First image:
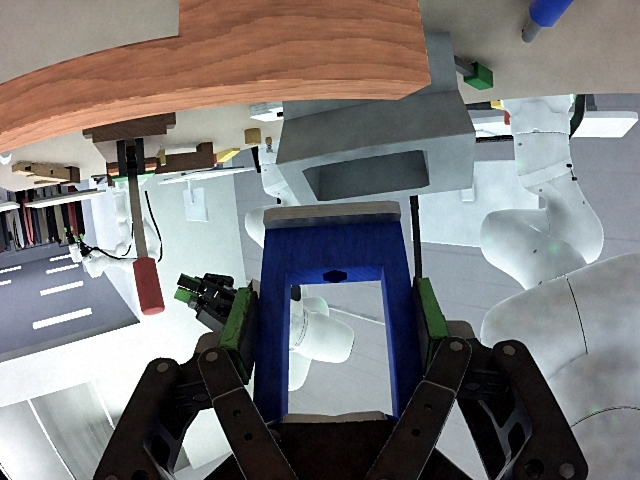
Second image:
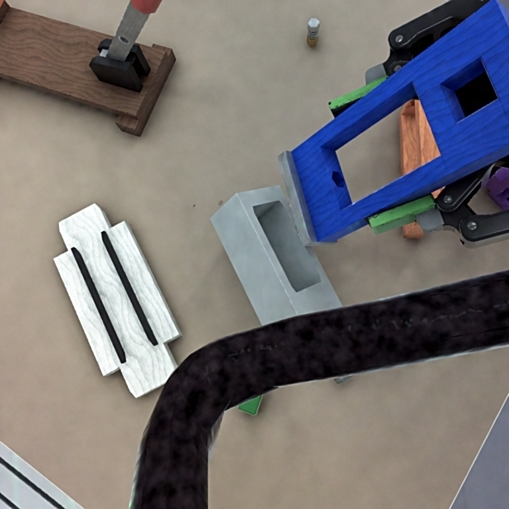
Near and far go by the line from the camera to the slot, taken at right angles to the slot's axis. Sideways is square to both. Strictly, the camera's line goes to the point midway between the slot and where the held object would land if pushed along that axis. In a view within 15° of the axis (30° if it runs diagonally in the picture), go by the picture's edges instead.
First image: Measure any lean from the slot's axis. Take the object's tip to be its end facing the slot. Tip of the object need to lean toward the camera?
Yes
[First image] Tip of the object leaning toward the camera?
No
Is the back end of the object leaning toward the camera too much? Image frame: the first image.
Yes
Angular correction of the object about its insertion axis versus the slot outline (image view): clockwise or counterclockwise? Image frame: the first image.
counterclockwise
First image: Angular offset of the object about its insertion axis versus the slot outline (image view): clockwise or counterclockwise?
clockwise
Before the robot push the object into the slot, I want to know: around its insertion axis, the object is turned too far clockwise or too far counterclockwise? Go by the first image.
Too far clockwise
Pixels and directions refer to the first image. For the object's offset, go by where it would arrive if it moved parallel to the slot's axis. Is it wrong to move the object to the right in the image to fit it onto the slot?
No
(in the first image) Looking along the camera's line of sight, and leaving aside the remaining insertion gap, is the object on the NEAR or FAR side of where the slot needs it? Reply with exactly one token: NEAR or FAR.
FAR
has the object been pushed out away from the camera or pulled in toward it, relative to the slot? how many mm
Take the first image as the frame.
pushed out away from the camera, 1.4 mm
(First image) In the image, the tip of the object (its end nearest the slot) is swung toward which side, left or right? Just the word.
left
